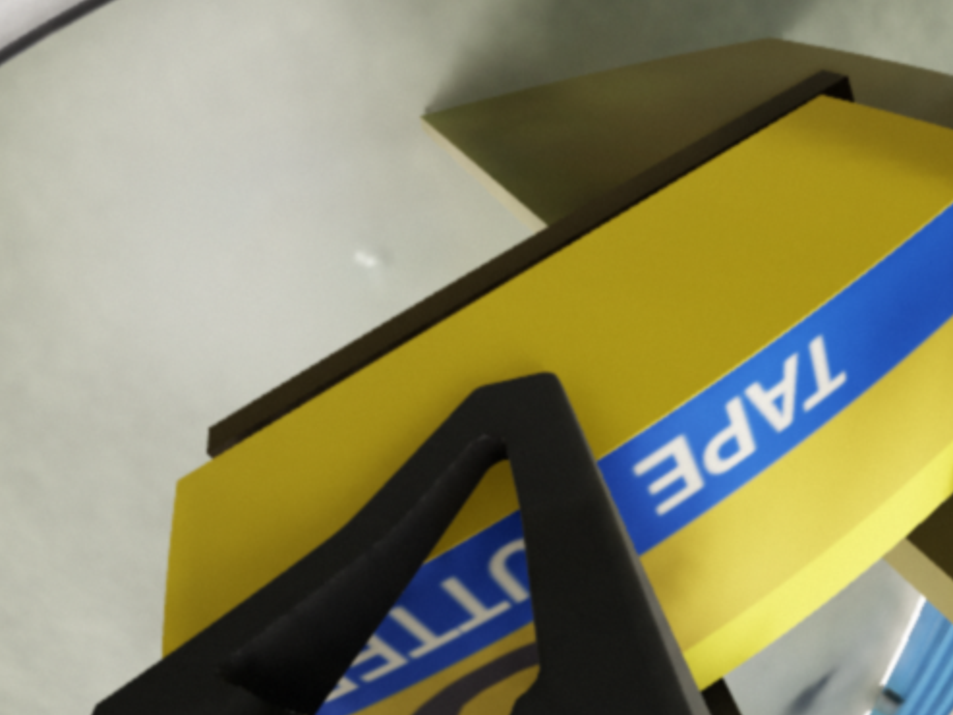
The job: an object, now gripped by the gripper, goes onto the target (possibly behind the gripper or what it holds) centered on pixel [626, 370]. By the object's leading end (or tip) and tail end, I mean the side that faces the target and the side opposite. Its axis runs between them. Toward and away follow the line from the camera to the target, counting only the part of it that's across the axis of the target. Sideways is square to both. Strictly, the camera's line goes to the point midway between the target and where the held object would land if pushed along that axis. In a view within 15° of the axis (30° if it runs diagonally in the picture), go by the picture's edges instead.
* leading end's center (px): [587, 415]
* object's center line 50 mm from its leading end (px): [697, 556]
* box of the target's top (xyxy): [207, 65, 894, 627]
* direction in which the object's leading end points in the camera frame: [-0.37, -0.35, 0.86]
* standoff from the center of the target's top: 10.3 mm
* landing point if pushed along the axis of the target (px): [569, 392]
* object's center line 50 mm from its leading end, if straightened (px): [700, 559]

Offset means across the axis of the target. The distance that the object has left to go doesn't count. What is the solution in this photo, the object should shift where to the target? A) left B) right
B

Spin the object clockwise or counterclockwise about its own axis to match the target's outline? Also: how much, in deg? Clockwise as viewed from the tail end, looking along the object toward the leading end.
clockwise, 1 deg

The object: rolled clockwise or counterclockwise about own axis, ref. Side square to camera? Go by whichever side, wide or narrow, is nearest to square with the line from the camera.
clockwise

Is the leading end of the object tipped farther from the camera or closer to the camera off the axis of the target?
farther

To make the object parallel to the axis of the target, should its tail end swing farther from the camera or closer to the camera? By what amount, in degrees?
farther, 2 deg
